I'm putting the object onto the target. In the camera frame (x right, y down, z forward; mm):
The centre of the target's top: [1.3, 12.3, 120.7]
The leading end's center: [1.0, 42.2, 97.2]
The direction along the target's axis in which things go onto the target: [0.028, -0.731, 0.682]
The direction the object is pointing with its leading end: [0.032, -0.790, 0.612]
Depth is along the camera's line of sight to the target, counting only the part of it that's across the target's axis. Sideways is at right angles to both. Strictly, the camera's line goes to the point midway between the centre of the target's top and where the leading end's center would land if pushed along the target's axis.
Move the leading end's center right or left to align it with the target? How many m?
Left, 0.0008 m

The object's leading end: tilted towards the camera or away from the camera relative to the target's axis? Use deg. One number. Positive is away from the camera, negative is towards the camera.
-5

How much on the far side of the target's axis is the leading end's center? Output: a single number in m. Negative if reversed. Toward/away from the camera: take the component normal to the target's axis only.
+0.0032
